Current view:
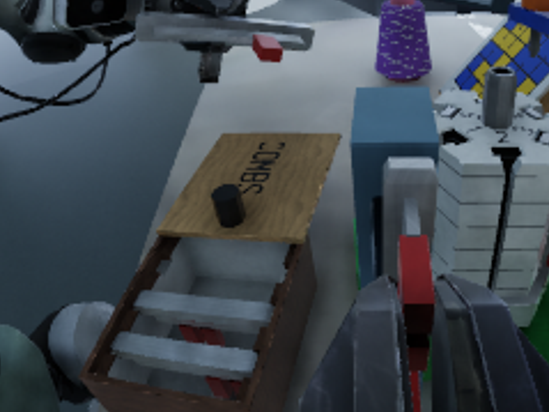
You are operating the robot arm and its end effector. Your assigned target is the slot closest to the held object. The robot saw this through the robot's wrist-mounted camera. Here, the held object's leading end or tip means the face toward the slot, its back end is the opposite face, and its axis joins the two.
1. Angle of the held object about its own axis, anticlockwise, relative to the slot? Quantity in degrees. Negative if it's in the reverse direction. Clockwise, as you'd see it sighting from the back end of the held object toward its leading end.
-1.1

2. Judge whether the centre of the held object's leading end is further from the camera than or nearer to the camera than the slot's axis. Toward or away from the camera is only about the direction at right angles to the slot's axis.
Nearer

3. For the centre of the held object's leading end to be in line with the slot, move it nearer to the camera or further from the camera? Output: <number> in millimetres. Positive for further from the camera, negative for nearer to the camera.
18.0

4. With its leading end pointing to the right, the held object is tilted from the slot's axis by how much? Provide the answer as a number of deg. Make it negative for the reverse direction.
-0.9
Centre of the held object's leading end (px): [404, 279]
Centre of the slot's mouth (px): [394, 301]
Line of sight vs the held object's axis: 46.9 degrees
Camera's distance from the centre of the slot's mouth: 15.7 cm
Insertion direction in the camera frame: [0.02, -0.69, 0.73]
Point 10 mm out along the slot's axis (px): [394, 326]
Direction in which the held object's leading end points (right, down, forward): [0.00, -0.69, 0.72]
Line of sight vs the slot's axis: 49.0 degrees
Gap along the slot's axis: 7.9 mm
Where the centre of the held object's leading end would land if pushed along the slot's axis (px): [403, 260]
